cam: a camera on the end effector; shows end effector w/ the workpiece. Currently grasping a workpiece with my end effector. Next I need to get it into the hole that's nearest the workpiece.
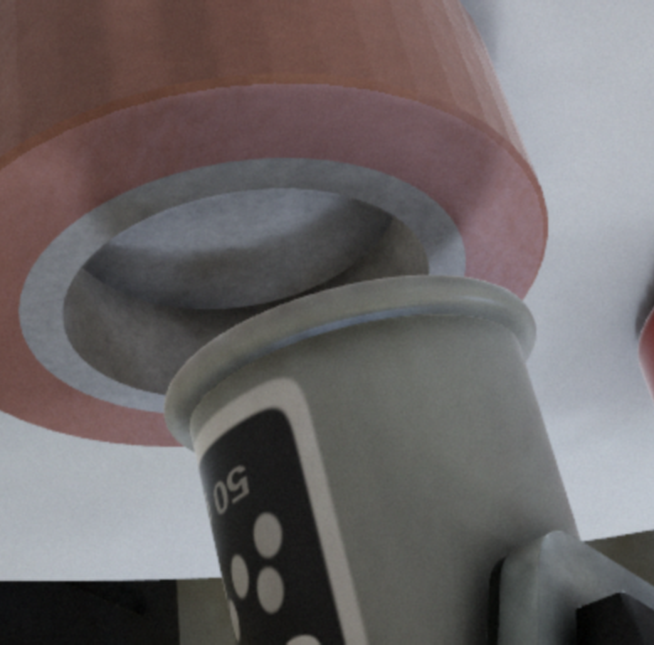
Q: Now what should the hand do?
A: Swing the workpiece's tail end 2° left and 6° toward the camera, pivoting on its leading end. Move the workpiece 10.9 mm left and 6.4 mm away from the camera. Then slide it straight in.
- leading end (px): (350, 364)
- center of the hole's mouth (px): (253, 308)
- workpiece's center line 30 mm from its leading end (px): (413, 602)
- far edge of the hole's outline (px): (276, 391)
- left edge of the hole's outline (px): (71, 344)
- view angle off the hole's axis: 57°
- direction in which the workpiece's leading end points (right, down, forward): [-0.26, -0.87, 0.41]
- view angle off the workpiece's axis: 67°
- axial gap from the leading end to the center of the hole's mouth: 15.2 mm
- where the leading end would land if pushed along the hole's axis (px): (327, 266)
